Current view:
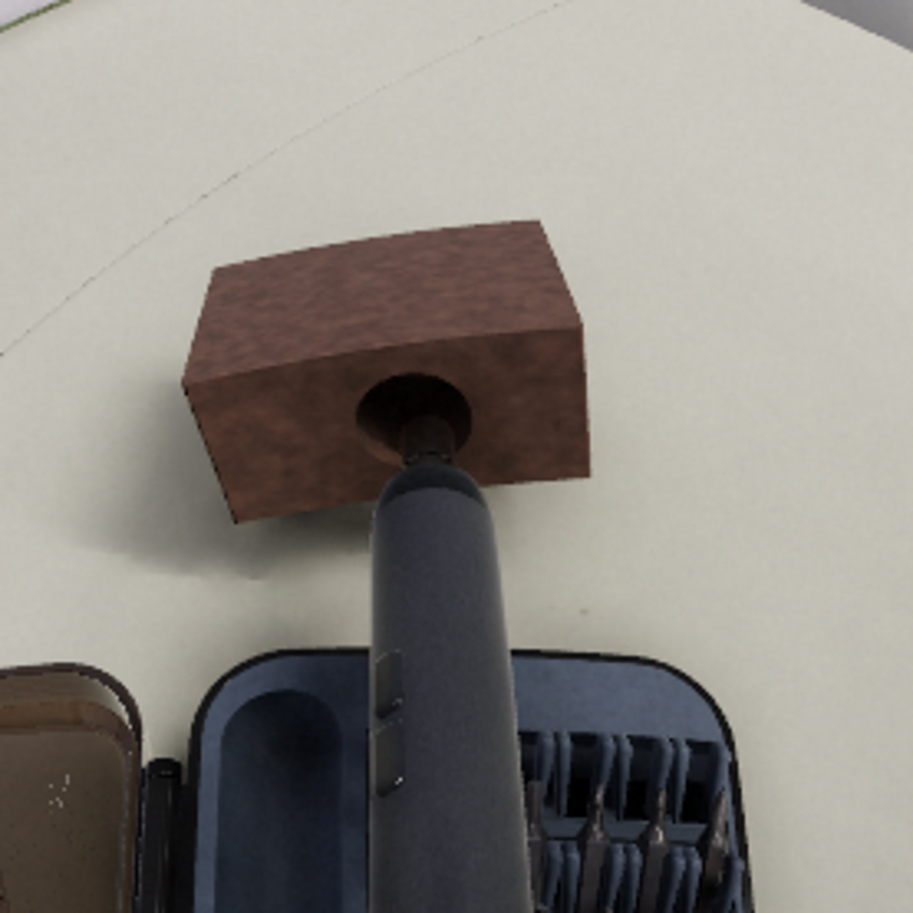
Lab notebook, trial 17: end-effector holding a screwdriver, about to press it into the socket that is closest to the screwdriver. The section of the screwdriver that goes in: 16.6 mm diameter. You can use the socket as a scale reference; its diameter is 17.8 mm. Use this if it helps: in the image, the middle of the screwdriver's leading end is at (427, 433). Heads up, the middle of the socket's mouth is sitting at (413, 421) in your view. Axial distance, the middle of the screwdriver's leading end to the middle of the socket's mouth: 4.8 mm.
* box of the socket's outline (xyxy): [354, 373, 472, 467]
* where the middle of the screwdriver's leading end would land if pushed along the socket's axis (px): (425, 418)
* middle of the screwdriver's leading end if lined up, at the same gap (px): (414, 437)

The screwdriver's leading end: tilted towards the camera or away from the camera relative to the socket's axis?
towards

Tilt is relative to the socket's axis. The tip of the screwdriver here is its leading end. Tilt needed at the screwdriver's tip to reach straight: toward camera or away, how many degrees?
Away, 3°

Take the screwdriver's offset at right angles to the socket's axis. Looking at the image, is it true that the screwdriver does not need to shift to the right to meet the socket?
Yes

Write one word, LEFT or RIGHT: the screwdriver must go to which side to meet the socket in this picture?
LEFT
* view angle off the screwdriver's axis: 34°
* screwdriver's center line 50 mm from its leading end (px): (440, 671)
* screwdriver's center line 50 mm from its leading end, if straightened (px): (446, 656)

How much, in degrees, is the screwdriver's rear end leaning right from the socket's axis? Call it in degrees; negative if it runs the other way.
-1

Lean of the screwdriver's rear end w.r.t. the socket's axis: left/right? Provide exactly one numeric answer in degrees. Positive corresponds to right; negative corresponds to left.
-1
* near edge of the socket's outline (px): (409, 373)
